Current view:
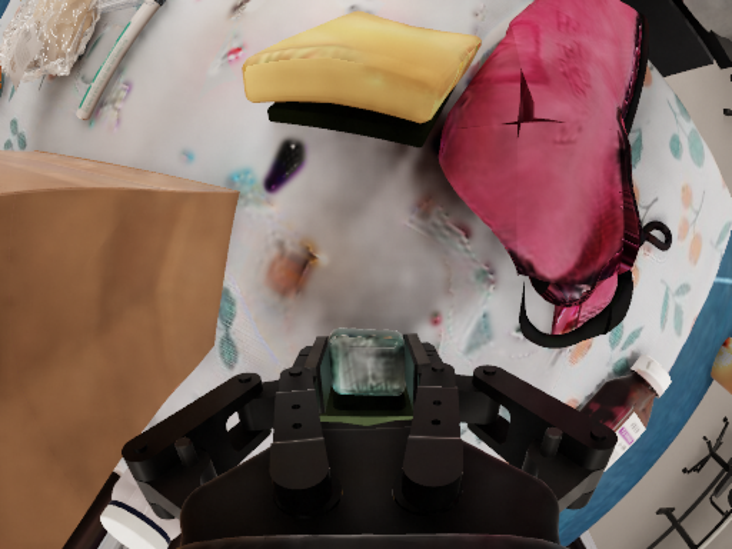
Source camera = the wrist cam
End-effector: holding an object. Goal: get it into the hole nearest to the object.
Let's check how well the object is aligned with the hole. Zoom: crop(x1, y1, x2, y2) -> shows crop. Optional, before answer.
crop(320, 260, 480, 420)
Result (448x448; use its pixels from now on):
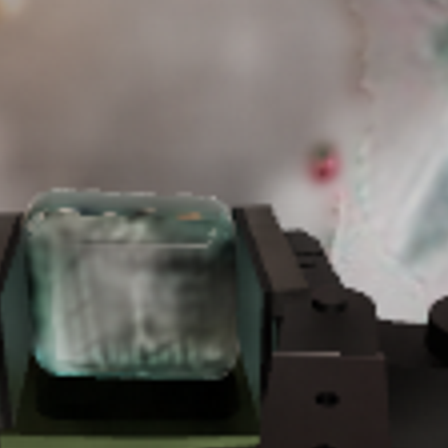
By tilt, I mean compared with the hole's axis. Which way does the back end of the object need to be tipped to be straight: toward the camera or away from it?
The back end needs to be tipped toward the camera.
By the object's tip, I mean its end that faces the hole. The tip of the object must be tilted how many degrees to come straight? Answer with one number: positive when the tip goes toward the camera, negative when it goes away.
-5°
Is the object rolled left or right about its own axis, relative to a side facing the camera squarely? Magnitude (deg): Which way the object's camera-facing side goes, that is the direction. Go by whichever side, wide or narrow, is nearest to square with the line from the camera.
0 deg
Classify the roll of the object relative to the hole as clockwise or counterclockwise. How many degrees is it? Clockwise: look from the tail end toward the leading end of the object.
2 deg clockwise
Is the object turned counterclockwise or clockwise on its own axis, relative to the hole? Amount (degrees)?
2 deg clockwise
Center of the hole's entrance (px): (137, 391)
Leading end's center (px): (135, 364)
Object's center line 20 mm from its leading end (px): (138, 264)
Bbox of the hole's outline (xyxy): [32, 362, 240, 421]
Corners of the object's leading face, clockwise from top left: (48, 343), (224, 348), (229, 385), (40, 379)
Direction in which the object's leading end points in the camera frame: [-0.02, 0.99, 0.15]
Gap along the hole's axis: 6.1 mm
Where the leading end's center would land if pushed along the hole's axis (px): (134, 391)
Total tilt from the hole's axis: 5 deg
